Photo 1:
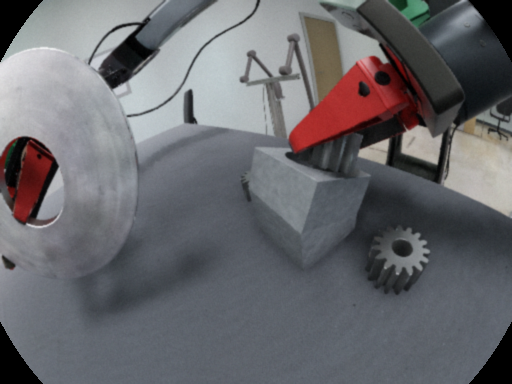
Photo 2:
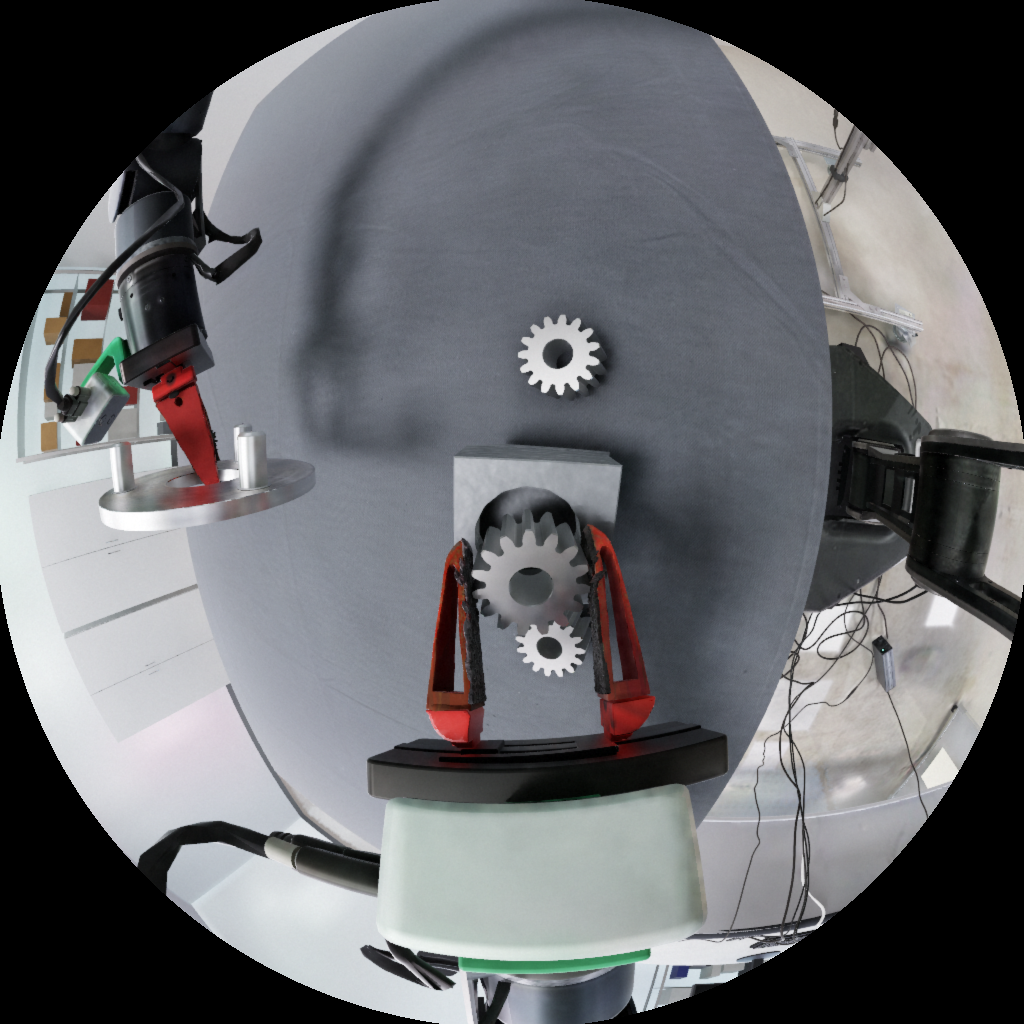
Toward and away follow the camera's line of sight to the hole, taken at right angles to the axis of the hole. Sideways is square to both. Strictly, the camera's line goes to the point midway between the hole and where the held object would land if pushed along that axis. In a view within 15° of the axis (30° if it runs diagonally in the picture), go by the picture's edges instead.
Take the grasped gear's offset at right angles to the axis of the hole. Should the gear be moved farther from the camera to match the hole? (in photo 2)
No

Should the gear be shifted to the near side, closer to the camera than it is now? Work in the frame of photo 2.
Yes

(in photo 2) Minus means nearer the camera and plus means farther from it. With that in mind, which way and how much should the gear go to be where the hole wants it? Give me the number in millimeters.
-8.1 mm
